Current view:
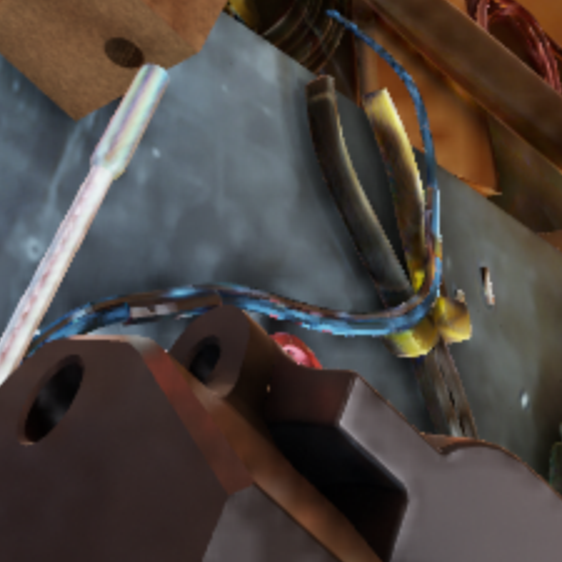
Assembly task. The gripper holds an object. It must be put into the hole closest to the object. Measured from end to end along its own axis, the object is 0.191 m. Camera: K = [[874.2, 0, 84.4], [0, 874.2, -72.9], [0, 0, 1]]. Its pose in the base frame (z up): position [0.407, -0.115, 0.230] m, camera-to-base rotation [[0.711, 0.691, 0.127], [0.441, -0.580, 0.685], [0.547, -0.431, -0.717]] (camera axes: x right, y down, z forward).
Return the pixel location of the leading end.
(155, 74)

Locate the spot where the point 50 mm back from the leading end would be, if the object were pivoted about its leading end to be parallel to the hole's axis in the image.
(71, 224)

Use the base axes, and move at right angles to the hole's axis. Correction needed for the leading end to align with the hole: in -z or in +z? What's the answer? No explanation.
-z

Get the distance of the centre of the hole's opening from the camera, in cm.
25.1 cm

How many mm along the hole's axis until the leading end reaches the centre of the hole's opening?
7.1 mm

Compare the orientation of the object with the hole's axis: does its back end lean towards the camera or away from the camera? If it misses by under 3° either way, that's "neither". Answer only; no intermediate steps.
neither

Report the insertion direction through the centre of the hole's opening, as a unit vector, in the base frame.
[0.00, 1.00, 0.00]

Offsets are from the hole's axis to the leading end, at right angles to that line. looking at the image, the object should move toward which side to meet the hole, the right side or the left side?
the left side

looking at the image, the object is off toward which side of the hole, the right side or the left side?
the right side

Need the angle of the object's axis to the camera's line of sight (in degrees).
53°

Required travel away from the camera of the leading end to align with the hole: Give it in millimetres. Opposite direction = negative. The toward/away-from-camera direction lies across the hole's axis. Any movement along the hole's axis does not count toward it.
8.5

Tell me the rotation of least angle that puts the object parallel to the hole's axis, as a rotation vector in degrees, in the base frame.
[0, 0, 0]

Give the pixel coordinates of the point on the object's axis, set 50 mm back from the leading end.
(70, 225)

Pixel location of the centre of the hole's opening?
(123, 53)

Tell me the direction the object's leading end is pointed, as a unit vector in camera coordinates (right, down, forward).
[0.44, -0.58, 0.68]

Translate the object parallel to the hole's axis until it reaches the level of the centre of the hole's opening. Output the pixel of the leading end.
(165, 56)
